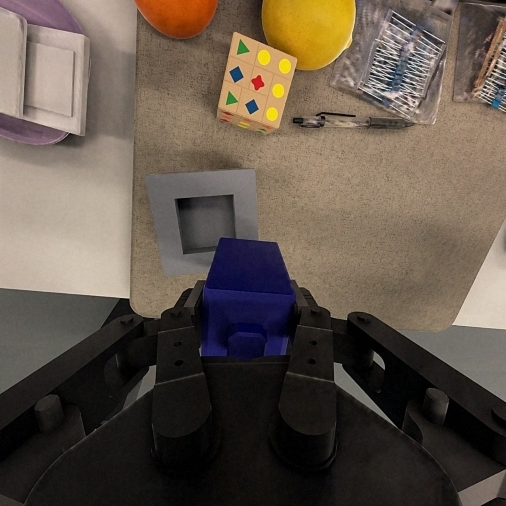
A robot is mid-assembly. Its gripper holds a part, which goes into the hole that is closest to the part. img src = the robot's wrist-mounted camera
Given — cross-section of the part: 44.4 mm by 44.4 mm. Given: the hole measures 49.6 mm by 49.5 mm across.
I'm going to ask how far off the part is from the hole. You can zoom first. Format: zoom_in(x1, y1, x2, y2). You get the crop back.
zoom_in(90, 130, 370, 410)
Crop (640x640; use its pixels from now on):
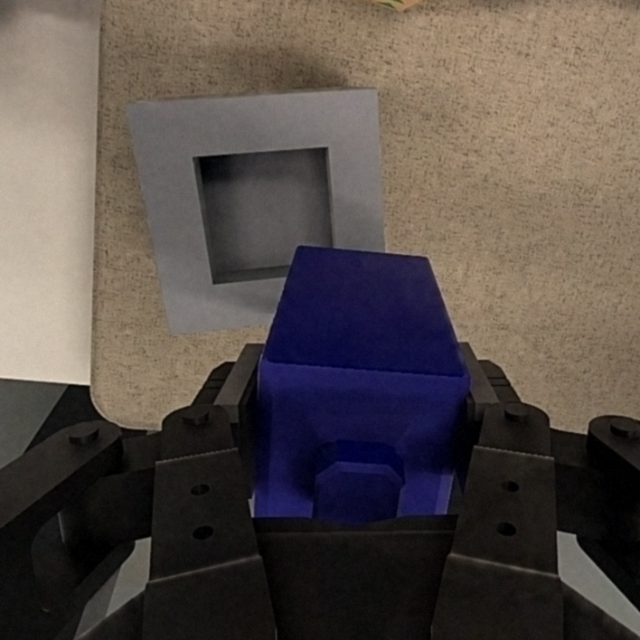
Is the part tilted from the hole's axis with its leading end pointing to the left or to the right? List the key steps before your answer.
Leading end at (357, 310)
50 mm back along its center line: (357, 388)
If it were straight, that would be at (383, 382)
The difference has a component of 27.0 px to the left
At about 3.78 px/mm, that's 27.0 / 3.78 = 7.1 mm
Its back end leans asin(7.1 / 50) = 8° that way, so its leading end points to the right
Answer: Right
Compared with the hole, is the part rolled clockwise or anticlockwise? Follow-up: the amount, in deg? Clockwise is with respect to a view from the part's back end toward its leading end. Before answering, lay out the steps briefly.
Across its leading end, its midline runs from (292, 305) to (420, 316)
Matched to the hole, that would run from (293, 314) to (421, 307)
So it's rolled about 9° clockwise
Answer: Clockwise, 9°
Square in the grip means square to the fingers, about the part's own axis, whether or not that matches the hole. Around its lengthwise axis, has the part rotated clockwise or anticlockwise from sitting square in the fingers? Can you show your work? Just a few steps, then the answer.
Across its leading end, its midline runs from (292, 305) to (420, 316)
Square in the fingers, that would run from (292, 311) to (421, 310)
So it's rolled about 6° clockwise
Answer: Clockwise
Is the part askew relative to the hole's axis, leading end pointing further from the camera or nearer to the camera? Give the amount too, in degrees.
0°
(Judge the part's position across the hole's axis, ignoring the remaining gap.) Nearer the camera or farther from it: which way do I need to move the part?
Nearer the camera.
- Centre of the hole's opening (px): (269, 217)
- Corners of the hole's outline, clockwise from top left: (191, 156), (328, 146), (338, 272), (212, 285)
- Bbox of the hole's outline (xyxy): [191, 146, 338, 285]
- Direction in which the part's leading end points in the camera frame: [-0.02, -0.36, 0.93]
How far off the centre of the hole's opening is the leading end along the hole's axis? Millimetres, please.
Can't tell exactly when looking along the axis: probably 16 to 39 mm. A look from the side would settle it.
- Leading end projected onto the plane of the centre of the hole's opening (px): (345, 278)
